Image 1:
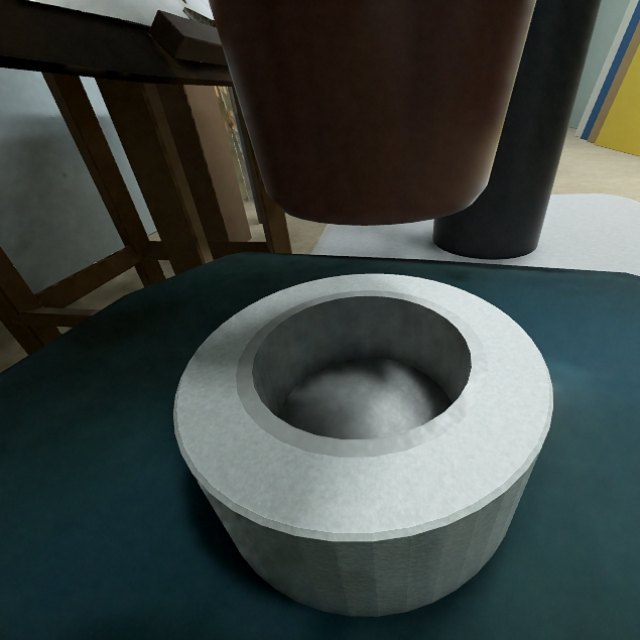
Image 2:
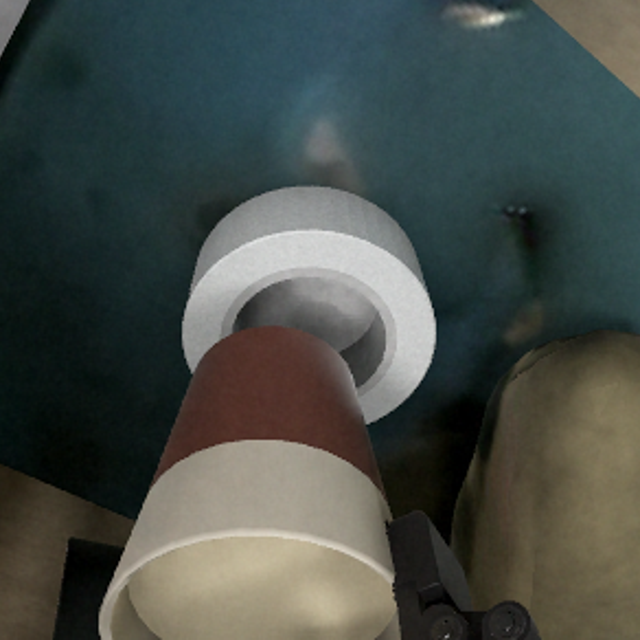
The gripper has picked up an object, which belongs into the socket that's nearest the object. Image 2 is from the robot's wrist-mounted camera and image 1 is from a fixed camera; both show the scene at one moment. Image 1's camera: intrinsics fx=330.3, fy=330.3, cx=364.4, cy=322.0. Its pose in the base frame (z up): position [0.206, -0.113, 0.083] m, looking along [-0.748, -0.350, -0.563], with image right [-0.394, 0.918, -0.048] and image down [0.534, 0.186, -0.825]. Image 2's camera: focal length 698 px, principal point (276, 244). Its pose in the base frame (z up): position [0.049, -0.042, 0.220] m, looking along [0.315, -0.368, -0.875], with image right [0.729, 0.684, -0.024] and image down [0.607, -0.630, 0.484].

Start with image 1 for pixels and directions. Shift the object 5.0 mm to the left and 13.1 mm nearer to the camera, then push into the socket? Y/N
Yes. It's already straight, so go ahead.

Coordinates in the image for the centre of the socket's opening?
(361, 348)

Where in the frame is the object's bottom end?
(375, 195)

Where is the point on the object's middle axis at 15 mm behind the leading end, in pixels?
(373, 115)

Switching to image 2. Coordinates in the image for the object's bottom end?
(273, 386)

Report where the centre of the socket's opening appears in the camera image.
(308, 343)

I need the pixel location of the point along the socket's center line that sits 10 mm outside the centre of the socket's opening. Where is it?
(308, 362)

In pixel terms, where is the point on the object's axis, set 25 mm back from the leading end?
(270, 451)

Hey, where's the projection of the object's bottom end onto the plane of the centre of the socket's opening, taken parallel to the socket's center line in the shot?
(275, 320)

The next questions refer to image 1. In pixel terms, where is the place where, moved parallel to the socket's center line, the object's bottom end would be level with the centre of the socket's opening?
(378, 318)
